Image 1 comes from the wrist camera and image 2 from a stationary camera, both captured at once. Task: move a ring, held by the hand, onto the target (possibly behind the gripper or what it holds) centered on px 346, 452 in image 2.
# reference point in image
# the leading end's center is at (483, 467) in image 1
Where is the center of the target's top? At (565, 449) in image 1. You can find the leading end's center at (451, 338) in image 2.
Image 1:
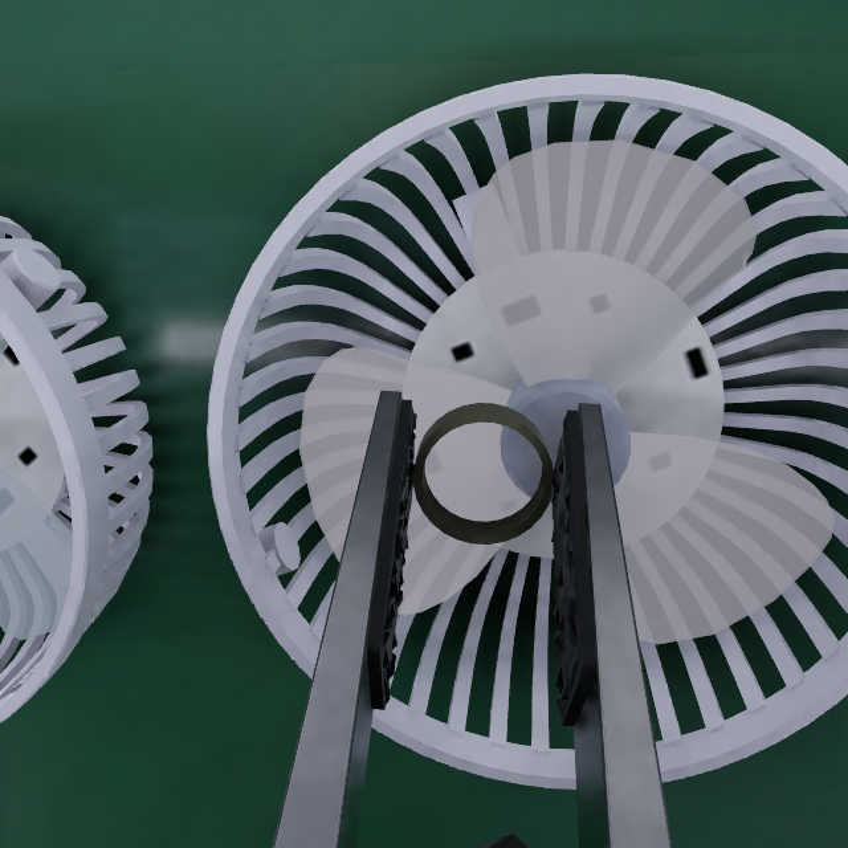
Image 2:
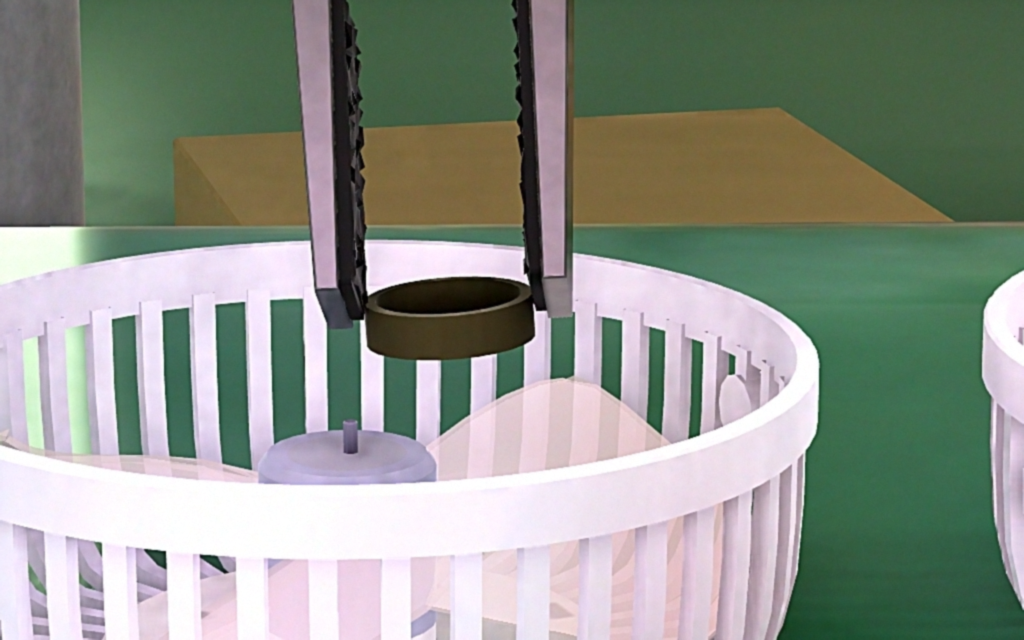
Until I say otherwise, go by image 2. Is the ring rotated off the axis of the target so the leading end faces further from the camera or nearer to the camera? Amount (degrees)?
Nearer, 1°

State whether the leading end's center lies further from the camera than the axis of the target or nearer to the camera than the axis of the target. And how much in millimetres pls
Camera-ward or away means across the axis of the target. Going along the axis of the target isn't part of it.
Nearer, 2.0 mm

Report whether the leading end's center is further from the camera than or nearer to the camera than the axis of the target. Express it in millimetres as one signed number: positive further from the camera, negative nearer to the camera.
-2.0

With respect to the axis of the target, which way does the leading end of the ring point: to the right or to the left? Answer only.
Right

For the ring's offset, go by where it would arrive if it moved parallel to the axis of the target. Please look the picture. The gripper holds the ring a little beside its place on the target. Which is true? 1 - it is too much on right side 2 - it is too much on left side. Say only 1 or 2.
1

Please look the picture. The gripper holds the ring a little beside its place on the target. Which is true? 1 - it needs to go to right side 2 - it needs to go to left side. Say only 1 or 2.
2
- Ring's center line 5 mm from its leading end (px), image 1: (483, 476)
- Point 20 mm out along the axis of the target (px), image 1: (568, 478)
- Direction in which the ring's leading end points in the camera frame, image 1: [0.07, -0.30, 0.95]
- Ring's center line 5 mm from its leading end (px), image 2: (449, 310)
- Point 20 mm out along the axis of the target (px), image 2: (345, 339)
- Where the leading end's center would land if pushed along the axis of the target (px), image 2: (451, 455)
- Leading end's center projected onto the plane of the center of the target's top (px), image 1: (488, 439)

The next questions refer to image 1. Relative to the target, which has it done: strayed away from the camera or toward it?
toward

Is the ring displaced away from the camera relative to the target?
No
